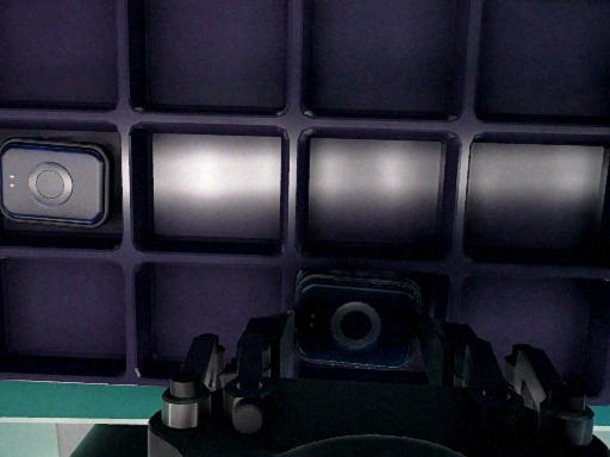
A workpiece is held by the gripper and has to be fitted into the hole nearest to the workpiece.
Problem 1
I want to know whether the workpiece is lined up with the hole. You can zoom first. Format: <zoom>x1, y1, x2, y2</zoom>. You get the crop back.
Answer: <zoom>200, 137, 520, 457</zoom>
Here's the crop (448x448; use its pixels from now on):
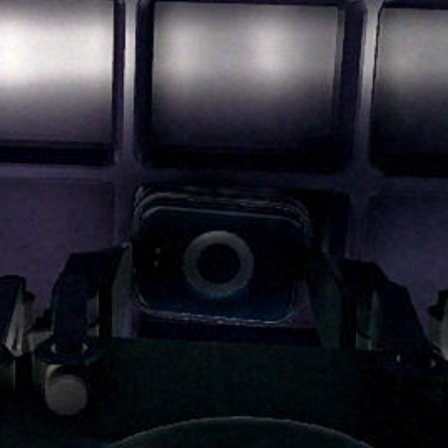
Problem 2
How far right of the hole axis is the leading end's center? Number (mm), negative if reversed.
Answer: -5.1
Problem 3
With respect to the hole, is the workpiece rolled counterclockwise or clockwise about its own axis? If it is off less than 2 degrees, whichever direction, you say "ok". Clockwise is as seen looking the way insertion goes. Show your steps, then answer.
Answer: Across its leading end, its midline runs from [131, 242] to [303, 258]
Matched to the hole, that would run from [130, 246] to [304, 254]
So it's rolled about 3° clockwise
So: Clockwise
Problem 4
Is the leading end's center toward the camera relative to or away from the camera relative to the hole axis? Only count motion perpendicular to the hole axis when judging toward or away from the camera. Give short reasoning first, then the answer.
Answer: Leading end at [217, 250], hole at [238, 271]
Gap along the axis ≈ 15.0 mm
Pushed straight in, it lands at [214, 234]
Its miss has a component of 40.4 px toward the camera
Scale that way ≈ 3.01 px/mm
Offset = 40.4 / 3.01 = 13.4 mm
So: Toward
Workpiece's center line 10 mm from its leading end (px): [218, 263]
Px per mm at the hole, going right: 3.2
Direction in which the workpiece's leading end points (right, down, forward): [0.05, -0.22, 0.97]
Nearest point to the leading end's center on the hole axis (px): [241, 289]
